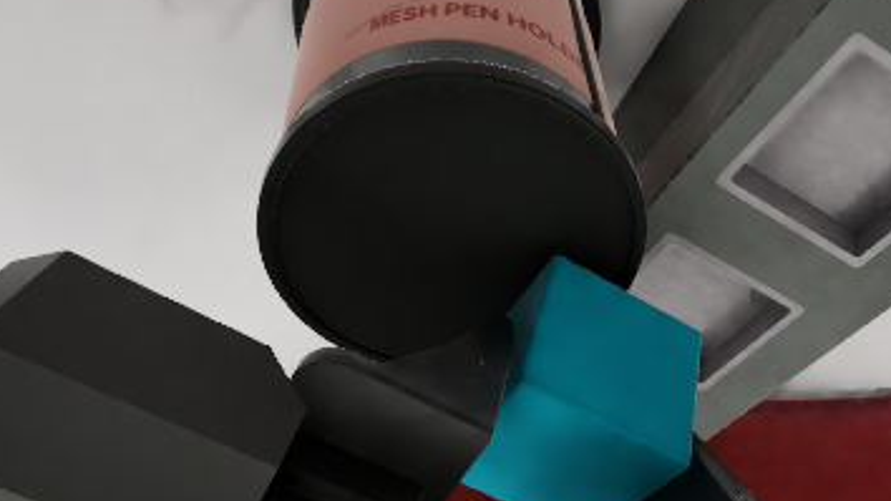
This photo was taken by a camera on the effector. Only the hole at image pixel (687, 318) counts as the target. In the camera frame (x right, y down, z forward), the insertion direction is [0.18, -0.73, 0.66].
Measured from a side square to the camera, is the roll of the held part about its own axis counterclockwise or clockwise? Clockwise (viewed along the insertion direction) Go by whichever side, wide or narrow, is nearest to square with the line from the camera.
clockwise
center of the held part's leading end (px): (585, 339)
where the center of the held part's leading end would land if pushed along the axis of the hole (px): (610, 244)
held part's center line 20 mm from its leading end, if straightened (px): (570, 400)
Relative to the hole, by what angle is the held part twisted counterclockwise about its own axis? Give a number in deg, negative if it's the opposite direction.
0
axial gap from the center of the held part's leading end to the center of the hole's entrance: 0.0381 m
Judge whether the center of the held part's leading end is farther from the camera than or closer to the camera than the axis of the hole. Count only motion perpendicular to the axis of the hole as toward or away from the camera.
closer
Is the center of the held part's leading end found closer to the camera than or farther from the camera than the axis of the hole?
closer
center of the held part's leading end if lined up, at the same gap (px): (673, 415)
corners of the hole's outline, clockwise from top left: (674, 236), (792, 311), (697, 387), (590, 325)
